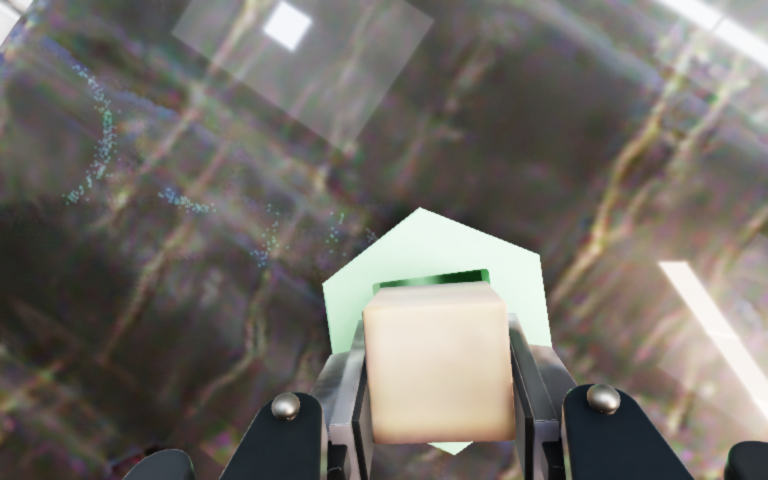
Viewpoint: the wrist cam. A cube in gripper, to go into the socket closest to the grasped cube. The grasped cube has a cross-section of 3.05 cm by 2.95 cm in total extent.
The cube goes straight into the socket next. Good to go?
Not yet. Turn the cube 4 deg counterclockwise, as seen from its rear end. Then guide it straight in.
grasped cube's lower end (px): (436, 335)
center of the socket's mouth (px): (437, 332)
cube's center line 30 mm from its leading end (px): (437, 369)
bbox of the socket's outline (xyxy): [371, 268, 504, 394]
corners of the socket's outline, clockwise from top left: (371, 283), (488, 268), (504, 381), (387, 394)
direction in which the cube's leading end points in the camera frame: [0.11, -0.03, 0.99]
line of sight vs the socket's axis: 13 deg
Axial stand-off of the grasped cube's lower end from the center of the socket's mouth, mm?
Can't tell exactly from nearly end-on: probably 0 to 10 mm. A side view would settle it.
